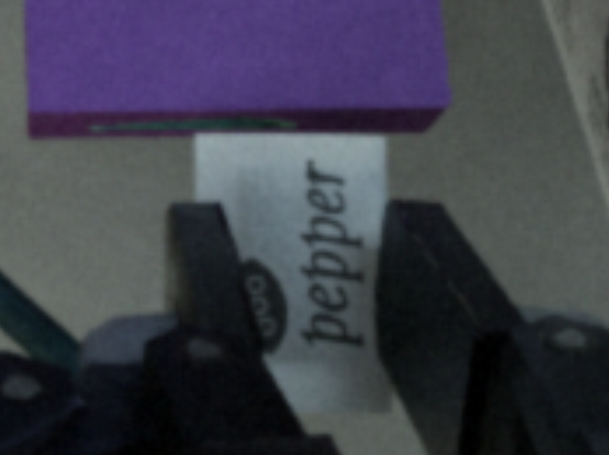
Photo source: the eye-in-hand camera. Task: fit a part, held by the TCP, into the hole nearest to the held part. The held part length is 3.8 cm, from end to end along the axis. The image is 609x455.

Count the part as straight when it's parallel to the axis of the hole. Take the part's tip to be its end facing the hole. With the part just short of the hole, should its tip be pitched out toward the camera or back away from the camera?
Back away from the camera
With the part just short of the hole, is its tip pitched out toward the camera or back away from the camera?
Out toward the camera
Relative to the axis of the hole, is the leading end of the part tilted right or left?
right
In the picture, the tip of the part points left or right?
right
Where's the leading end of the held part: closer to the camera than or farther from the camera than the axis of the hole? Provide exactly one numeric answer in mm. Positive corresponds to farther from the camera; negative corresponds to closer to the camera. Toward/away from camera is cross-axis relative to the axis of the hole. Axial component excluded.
-10.6
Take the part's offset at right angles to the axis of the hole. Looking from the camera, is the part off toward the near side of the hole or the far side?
Near side
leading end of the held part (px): (291, 134)
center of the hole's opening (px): (189, 123)
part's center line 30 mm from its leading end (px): (295, 352)
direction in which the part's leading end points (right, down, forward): [0.00, -0.99, 0.14]
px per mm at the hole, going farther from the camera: 2.3
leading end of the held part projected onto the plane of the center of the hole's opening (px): (287, 90)
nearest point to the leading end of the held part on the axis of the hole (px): (191, 165)
